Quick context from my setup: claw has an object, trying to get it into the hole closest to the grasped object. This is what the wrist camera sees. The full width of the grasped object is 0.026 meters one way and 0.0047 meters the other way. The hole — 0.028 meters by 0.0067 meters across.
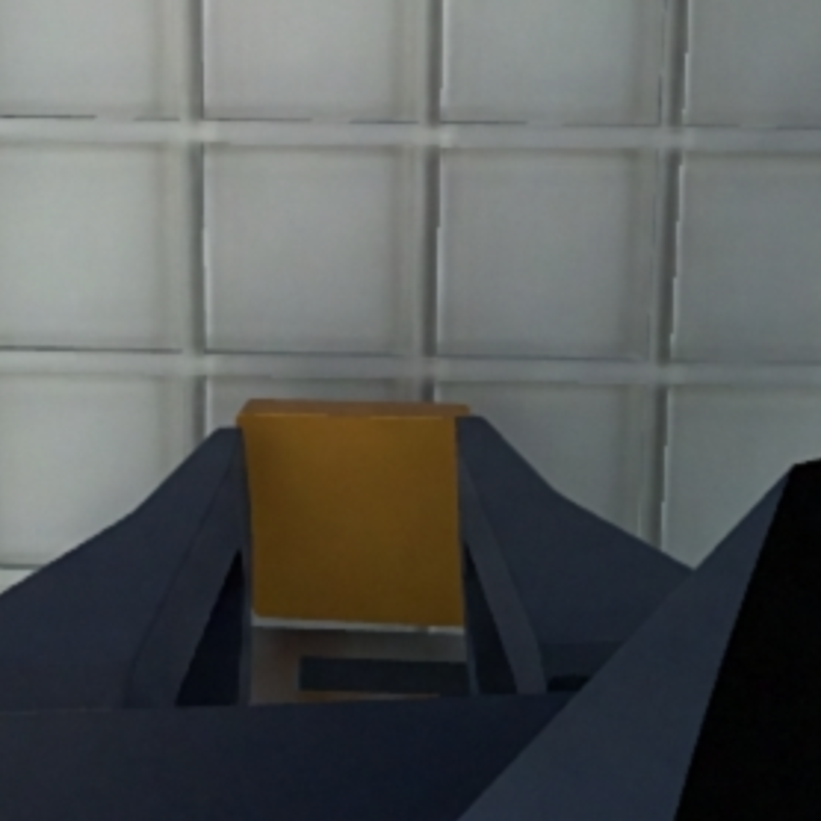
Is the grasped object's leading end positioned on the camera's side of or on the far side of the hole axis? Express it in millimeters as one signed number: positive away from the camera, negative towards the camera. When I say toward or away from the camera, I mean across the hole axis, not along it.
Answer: 9.6
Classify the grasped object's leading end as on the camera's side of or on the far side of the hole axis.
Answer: far side
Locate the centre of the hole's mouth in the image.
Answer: (420, 677)
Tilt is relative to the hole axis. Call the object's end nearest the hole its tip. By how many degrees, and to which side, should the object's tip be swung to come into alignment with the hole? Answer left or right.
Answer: 4 degrees, left
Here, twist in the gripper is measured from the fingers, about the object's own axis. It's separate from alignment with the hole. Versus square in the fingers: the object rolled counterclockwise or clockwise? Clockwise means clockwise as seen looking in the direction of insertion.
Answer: clockwise
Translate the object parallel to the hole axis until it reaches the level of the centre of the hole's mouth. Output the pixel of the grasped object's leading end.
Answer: (366, 629)
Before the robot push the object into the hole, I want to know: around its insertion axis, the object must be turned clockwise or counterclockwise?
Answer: Counterclockwise
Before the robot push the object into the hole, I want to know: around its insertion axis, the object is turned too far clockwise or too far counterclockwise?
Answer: Too far clockwise
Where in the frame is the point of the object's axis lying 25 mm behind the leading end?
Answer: (352, 416)
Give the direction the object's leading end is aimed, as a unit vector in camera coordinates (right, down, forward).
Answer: [0.07, 0.91, 0.41]
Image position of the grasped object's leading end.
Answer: (366, 613)
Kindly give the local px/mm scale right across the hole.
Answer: 8.9
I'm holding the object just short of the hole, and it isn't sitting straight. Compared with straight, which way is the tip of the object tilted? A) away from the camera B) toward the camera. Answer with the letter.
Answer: B
